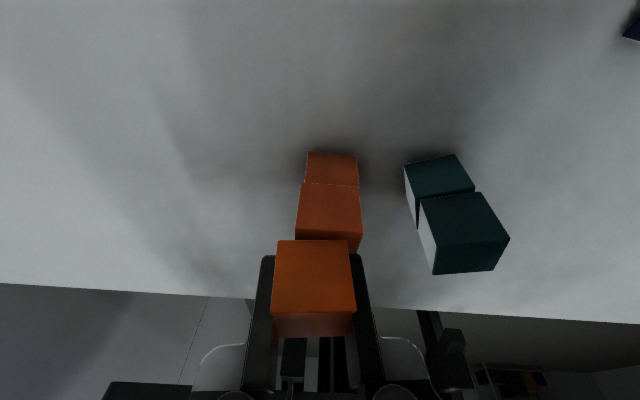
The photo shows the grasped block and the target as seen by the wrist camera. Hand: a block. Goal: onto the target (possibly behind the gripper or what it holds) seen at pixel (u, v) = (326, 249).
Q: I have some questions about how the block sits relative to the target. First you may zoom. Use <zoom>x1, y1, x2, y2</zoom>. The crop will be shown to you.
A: <zoom>250, 200, 400, 350</zoom>
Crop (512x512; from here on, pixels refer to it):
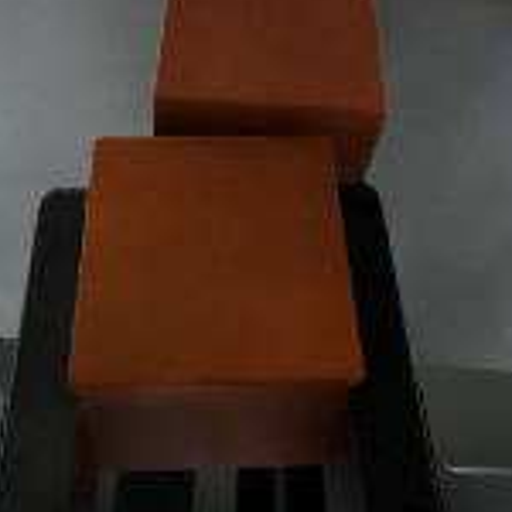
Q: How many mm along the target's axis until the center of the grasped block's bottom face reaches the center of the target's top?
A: 2.6 mm
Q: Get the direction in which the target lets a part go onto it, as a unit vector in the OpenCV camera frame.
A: [0.04, -0.72, 0.69]
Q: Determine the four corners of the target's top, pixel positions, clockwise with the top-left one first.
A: (150, 94), (391, 112), (349, 228), (152, 215)
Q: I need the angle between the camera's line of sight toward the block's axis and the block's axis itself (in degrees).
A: 59°
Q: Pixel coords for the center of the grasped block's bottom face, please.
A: (209, 197)
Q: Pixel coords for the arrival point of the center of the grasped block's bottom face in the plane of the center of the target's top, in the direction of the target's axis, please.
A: (210, 177)
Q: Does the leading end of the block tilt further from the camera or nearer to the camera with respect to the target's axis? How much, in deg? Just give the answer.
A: Further, 2°
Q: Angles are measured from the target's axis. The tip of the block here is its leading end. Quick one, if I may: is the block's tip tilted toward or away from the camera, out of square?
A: Away
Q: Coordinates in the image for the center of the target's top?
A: (260, 168)
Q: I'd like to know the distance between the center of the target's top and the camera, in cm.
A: 9.6 cm
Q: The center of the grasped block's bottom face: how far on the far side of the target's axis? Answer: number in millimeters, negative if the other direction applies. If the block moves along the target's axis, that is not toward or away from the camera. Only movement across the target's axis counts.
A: 2.6
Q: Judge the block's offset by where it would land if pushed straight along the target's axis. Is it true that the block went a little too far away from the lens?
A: Yes
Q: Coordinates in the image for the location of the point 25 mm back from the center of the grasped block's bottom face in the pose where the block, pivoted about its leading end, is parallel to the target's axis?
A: (193, 427)
